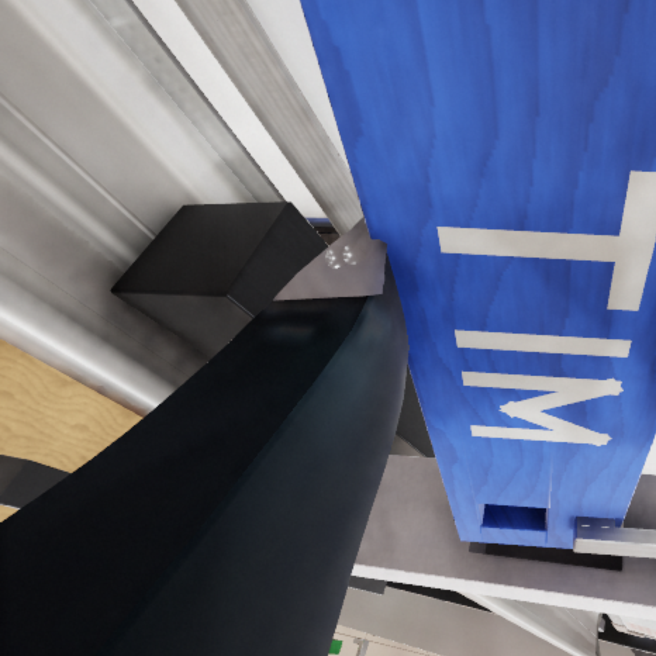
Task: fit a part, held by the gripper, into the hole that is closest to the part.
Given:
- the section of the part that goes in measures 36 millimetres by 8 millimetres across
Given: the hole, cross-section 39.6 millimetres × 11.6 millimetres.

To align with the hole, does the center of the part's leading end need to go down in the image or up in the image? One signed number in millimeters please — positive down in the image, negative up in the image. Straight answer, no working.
-0.2
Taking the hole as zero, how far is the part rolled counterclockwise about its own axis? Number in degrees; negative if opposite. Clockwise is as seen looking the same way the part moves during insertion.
+5
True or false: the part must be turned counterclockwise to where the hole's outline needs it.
False
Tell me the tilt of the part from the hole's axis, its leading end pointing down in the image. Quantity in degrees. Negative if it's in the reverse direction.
+6
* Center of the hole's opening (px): (545, 535)
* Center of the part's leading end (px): (536, 528)
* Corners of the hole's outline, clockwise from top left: (477, 503), (623, 518), (622, 571), (468, 552)
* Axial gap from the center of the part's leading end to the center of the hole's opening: 9.2 mm
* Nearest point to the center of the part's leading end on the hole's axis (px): (537, 527)
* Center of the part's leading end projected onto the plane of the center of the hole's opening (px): (544, 536)
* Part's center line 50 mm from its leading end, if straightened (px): (469, 460)
